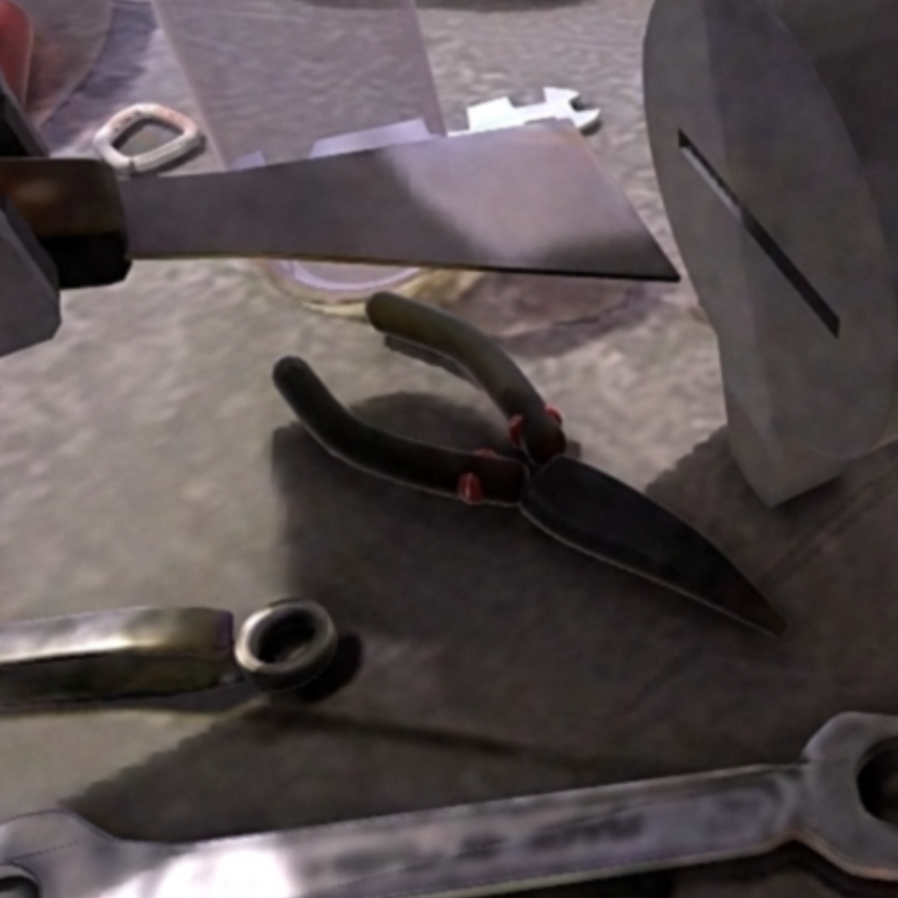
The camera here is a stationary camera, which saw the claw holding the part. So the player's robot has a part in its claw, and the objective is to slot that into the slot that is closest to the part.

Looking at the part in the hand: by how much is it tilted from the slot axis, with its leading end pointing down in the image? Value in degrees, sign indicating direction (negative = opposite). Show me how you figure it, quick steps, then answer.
Leading end at (622, 193)
50 mm back along its center line: (380, 206)
If it were straight, that would be at (391, 269)
The difference has a component of 60.8 px up in the image
At about 5.27 px/mm, that's 60.8 / 5.27 = 11.5 mm
Its rear end leans asin(11.5 / 50) = 13° that way, so its leading end points down in the image
=> 13
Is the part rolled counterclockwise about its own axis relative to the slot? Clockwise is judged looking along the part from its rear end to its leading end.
yes
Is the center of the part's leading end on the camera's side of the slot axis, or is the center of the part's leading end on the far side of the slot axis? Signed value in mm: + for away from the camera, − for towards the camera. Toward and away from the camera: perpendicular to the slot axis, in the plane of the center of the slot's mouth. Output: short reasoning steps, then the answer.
Leading end at (622, 193), slot at (752, 226)
Gap along the axis ≈ 17.5 mm
Pushed straight in, it lands at (694, 170)
Its miss has a component of 36.1 px away from the camera
Scale that way ≈ 1.69 px/mm
Offset = 36.1 / 1.69 = 21.4 mm
=> 21.4
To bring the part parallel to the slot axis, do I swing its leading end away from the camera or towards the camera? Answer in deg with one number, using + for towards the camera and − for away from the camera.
8
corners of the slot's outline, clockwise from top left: (678, 126), (840, 319), (837, 340), (678, 147)
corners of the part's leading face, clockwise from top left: (570, 117), (683, 276), (681, 282), (570, 122)
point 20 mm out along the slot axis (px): (665, 257)
